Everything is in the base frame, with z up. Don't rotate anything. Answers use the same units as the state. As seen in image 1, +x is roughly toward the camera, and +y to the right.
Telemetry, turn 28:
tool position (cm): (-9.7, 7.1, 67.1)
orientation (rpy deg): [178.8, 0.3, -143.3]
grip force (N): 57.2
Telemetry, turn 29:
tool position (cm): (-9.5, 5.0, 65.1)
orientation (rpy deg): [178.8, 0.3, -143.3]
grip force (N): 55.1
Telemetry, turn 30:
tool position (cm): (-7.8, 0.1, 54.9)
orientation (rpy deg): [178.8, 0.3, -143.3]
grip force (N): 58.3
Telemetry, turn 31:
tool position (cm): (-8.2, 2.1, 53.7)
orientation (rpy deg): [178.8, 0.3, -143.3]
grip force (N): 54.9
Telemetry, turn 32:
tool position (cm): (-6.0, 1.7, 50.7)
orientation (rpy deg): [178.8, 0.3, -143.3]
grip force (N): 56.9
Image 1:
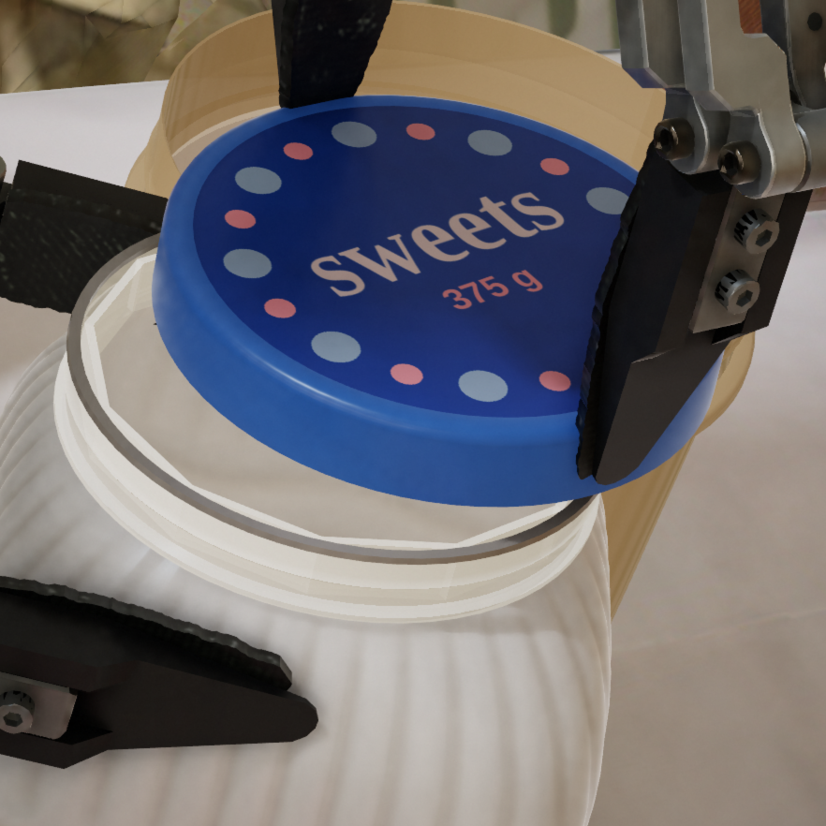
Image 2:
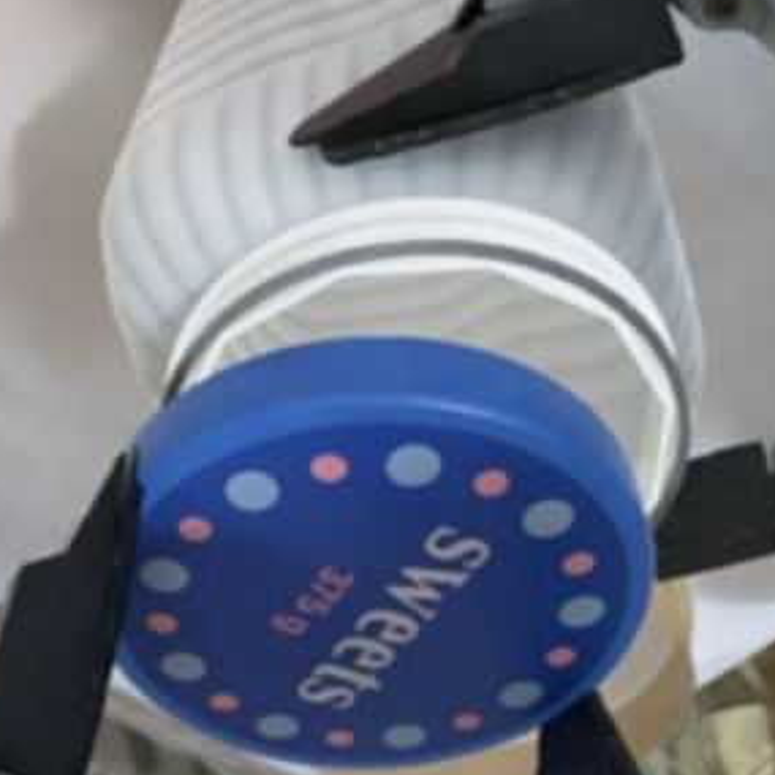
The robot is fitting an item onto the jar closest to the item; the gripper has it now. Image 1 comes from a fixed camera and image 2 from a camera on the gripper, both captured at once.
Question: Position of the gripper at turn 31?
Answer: (-8.2, 2.1, 53.7)
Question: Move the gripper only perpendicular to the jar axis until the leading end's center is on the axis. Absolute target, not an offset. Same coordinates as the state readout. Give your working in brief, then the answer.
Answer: Now at (-6.0, 1.7, 50.7)
Move by (0.9, -1.2, 0.0)
x: -6.0 + 0.9 = -5.1
y: 1.7 - 1.2 = 0.5
z: 50.7 + 0.0 = 50.7
Final answer: (-5.1, 0.5, 50.7)
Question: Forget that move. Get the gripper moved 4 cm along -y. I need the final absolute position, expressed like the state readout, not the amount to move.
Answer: (-6.0, -2.3, 50.7)
